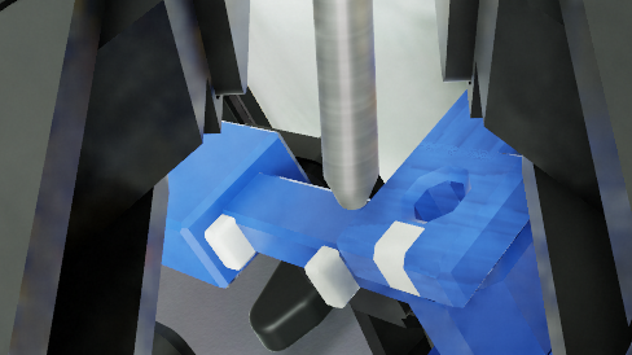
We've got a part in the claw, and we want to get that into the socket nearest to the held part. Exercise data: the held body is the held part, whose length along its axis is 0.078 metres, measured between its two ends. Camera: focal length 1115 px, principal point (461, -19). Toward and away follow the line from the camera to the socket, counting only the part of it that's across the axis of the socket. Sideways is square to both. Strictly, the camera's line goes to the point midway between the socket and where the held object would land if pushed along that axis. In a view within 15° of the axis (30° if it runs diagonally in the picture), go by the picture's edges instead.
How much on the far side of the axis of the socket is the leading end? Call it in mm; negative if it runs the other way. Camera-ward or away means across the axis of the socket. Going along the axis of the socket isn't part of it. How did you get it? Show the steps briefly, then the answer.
Leading end at (353, 203), socket at (435, 194)
Gap along the axis ≈ 8.2 mm
Pushed straight in, it lands at (385, 256)
Its miss has a component of 25.7 px closer to the camera
Scale that way ≈ 5.13 px/mm
Offset = 25.7 / 5.13 = 5.0 mm
Answer: -5.0
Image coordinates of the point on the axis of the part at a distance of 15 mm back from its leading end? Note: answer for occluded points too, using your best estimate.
(346, 83)
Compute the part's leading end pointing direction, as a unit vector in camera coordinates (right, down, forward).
[0.00, 0.91, 0.42]
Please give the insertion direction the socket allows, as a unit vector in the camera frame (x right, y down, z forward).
[0.40, 0.80, 0.44]
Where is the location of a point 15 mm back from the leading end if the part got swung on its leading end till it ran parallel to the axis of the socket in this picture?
(288, 99)
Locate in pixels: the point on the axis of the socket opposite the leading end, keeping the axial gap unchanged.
(405, 142)
